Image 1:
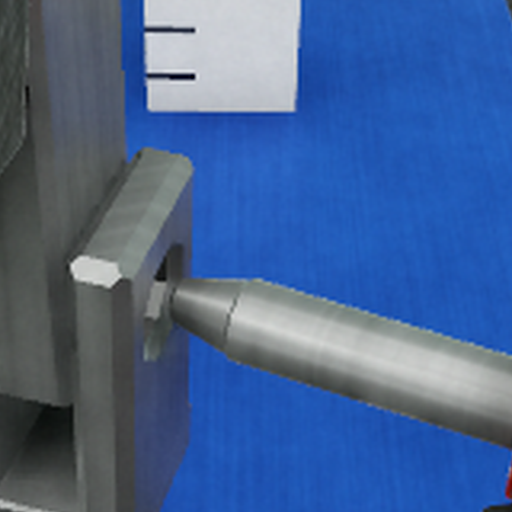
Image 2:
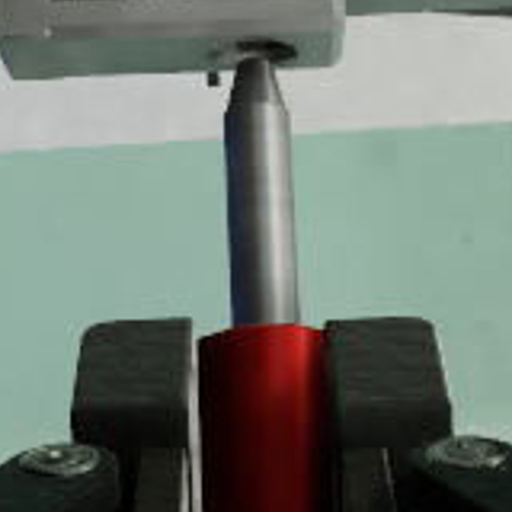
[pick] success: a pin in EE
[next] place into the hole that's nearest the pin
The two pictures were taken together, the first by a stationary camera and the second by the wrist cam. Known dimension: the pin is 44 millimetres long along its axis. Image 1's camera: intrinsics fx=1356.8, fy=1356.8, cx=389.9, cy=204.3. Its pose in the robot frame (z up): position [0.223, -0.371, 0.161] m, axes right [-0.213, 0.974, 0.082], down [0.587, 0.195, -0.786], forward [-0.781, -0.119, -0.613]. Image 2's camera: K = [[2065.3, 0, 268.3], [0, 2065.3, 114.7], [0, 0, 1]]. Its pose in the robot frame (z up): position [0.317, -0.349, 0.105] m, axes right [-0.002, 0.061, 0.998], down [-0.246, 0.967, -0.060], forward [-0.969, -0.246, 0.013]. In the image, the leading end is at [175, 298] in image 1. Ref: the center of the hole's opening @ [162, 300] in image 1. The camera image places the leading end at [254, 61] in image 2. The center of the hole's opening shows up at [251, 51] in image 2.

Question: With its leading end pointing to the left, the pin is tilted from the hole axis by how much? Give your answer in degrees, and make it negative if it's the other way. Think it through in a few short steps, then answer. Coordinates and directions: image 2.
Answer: Leading end at [254, 61]
30 mm back along its center line: [272, 455]
If it were straight, that would be at [266, 462]
The difference has a component of 5.4 px to the right
At about 14.01 px/mm, that's 5.4 / 14.01 = 0.4 mm
Its back end leans asin(0.4 / 30) = 1° that way, so its leading end points to the left
Answer: 1

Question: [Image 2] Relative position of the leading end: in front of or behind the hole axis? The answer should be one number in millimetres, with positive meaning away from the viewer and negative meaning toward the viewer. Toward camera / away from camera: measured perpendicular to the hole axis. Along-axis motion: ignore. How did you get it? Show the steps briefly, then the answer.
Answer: Image 2: leading end at [254, 61], hole at [251, 51]
Image 1: leading end at [175, 298], hole at [162, 300]
Let g be the gap along the axis, d the offset away from image 2's camera, and s the offset to the right in image 2
s ≈ 0.1 mm
In image 2 it looks 0.8 mm out along the axis: 0.96 g + 0.28 d = 0.8
In image 1 it looks -0.3 mm across the axis (down is positive): -0.7 d - 0.71 s = -0.3
Solving: g = 0.7 mm, d = 0.3 mm
Answer: 0.3

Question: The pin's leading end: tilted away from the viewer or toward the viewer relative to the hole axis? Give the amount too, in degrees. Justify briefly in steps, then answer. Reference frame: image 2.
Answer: If it were straight, the pin would be seen about 74° from end-on
It's seen about 68° from end-on
Its back end leans 74 - 68 = 6° toward the viewer, so its leading end points away from the viewer
Answer: away, 6°
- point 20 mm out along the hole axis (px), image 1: [495, 378]
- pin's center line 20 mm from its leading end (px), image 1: [501, 399]
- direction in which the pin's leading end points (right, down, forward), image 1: [-0.94, -0.27, 0.19]
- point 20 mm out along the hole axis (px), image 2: [260, 314]
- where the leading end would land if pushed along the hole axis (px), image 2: [253, 52]
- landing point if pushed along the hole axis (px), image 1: [164, 295]
